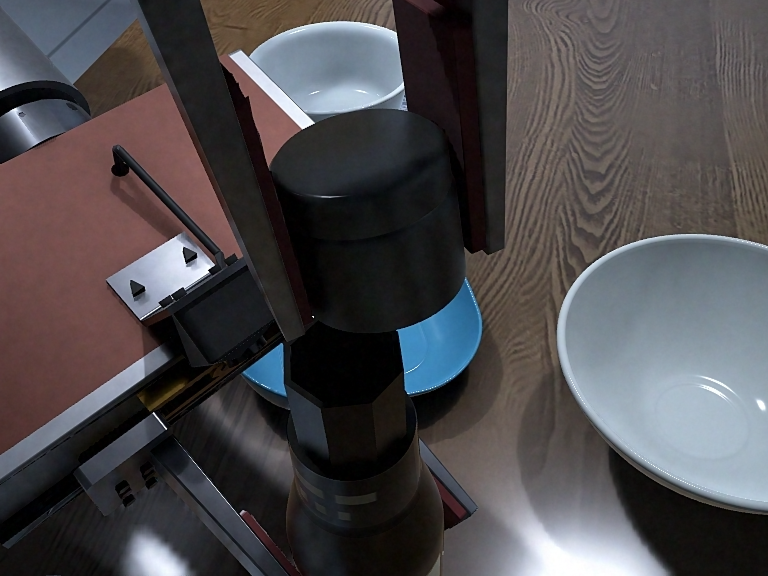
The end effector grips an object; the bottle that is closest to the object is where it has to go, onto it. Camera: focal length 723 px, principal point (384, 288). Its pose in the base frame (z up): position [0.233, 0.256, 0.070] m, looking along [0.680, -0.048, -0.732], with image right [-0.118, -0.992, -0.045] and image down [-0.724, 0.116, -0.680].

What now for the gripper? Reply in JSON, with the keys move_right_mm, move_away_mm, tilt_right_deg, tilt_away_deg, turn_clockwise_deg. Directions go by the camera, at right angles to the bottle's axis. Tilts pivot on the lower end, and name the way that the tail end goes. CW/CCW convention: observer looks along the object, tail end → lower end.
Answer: {"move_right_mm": -9.5, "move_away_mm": -3.0, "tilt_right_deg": 6, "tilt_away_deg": -8, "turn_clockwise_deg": 0}

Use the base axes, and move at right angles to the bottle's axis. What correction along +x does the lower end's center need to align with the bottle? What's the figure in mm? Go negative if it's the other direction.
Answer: -3

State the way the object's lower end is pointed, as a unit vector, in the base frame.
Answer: [-0.14, -0.11, -0.98]

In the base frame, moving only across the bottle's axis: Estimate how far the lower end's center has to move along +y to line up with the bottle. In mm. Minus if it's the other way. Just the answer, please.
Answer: 10

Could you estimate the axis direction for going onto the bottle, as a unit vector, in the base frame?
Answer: [0.00, 0.00, -1.00]

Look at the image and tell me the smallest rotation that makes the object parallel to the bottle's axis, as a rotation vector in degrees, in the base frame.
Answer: [6, -8, 0]
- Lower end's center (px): (383, 275)
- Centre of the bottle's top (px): (342, 356)
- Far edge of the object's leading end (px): (377, 228)
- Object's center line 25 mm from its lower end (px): (357, 158)
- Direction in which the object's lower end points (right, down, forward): [0.17, 0.76, 0.63]

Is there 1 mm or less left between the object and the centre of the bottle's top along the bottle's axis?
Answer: No
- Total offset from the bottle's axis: 10 mm
